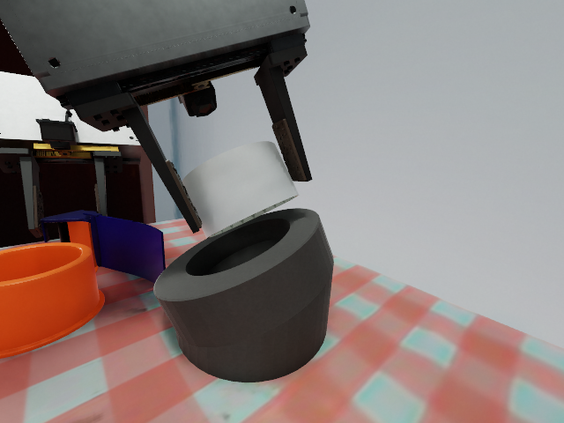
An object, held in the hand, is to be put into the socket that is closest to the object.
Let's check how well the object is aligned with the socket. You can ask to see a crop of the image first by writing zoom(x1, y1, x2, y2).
zoom(120, 130, 350, 360)
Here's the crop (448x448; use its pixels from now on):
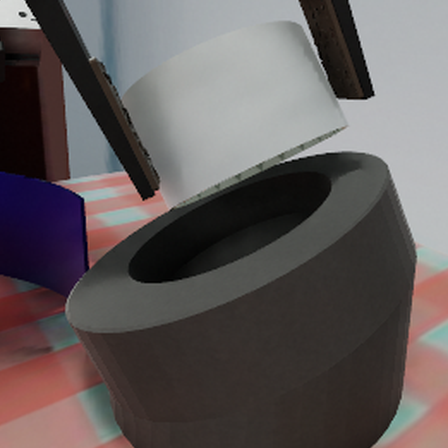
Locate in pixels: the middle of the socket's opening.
(231, 218)
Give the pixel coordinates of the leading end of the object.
(261, 167)
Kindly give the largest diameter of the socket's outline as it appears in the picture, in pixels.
222 px
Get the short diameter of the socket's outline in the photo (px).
65 px
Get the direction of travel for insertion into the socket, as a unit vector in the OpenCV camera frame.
[0.35, 0.90, 0.25]
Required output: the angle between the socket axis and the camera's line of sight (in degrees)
73°
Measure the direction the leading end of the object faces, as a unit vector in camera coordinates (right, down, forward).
[0.43, 0.90, -0.01]
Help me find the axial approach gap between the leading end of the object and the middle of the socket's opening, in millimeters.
12.0 mm
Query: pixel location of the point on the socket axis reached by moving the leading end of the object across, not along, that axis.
(219, 191)
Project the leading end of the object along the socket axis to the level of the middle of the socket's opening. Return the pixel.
(272, 193)
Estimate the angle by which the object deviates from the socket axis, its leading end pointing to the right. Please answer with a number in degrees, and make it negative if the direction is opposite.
2
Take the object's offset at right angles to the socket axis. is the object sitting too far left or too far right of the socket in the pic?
too far right
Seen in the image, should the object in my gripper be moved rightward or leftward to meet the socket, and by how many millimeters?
Leftward, 19.0 mm
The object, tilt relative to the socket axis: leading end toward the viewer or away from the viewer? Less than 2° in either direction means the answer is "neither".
Toward
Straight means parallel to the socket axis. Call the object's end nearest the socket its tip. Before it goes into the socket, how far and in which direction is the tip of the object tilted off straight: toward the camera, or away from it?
15° toward the camera
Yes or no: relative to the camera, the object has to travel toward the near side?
Yes
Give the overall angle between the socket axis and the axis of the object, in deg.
15°
